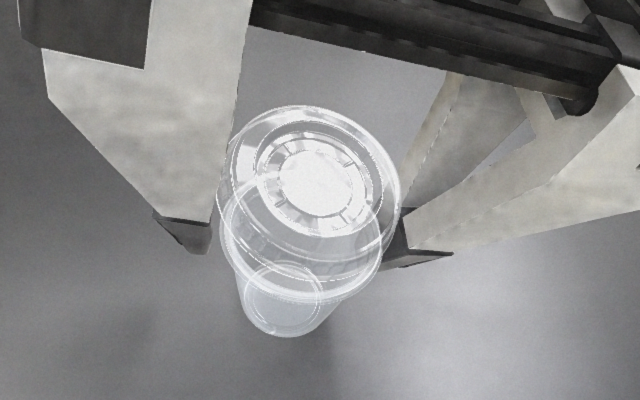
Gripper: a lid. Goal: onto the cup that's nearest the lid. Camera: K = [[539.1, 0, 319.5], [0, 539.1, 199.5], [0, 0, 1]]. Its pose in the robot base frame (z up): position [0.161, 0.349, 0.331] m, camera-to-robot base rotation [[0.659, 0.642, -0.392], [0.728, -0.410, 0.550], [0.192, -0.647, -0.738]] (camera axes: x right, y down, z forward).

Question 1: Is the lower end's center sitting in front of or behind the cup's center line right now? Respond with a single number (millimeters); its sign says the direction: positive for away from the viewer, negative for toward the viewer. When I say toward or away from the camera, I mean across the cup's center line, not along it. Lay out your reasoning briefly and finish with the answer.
Lower end at (310, 191), cup at (304, 228)
Gap along the axis ≈ 11.8 mm
Pushed straight on, it lands at (302, 221)
Its miss has a component of 6.8 px away from the viewer
Scale that way ≈ 2.94 px/mm
Offset = 6.8 / 2.94 = 2.3 mm
Answer: 2.3

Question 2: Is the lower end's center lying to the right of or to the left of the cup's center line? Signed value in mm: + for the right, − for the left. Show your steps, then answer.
Lower end at (310, 191), cup at (304, 228)
Gap along the axis ≈ 11.8 mm
Pushed straight on, it lands at (302, 221)
Its miss has a component of 3.7 px to the left
Scale that way ≈ 3.8 px/mm
Offset = 3.7 / 3.8 = 1.0 mm
Answer: -1.0

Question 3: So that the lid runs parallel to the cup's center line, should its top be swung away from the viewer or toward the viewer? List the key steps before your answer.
Lower end at (310, 191)
10 mm back along its center line: (323, 170)
If it were straight, that would be at (318, 163)
The difference has a component of 4.6 px toward the viewer
At about 2.98 px/mm, that's 4.6 / 2.98 = 1.5 mm
Its top leans asin(1.5 / 10) = 9° that way, so its lower end points away from the viewer
Answer: Away

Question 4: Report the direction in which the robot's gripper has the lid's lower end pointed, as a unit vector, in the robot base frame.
[-0.22, 0.03, -0.98]

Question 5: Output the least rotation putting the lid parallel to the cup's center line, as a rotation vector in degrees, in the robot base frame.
[-2, -13, 0]

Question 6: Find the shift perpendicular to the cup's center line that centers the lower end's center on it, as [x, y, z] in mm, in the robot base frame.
[2.2, -1.3, 0.0]

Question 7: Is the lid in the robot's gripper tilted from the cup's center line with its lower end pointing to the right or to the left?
Left

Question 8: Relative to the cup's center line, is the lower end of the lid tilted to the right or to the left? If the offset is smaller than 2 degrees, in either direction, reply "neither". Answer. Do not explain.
Left

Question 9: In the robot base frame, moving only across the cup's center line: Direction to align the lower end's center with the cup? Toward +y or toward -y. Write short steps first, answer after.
Move to the right ≈ 1.0 mm, along [0.80, 0.60, 0.00]
Move away from the viewer ≈ -2.3 mm, along [-0.60, 0.80, 0.00]
y: 1.0 × 0.6 + -2.3 × 0.8 = -1.2 mm
Answer: -y

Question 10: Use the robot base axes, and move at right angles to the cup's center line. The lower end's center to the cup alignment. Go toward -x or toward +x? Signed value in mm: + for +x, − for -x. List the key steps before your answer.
Move to the right ≈ 1.0 mm, along [0.80, 0.60, 0.00]
Move away from the viewer ≈ -2.3 mm, along [-0.60, 0.80, 0.00]
x: 1.0 × 0.8 + -2.3 × -0.6 = 2.2 mm
Answer: 2.2
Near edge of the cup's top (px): (284, 299)
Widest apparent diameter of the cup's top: 168 px
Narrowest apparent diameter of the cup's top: 130 px
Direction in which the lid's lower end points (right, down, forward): [-0.31, 0.48, 0.82]
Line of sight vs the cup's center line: 39 degrees
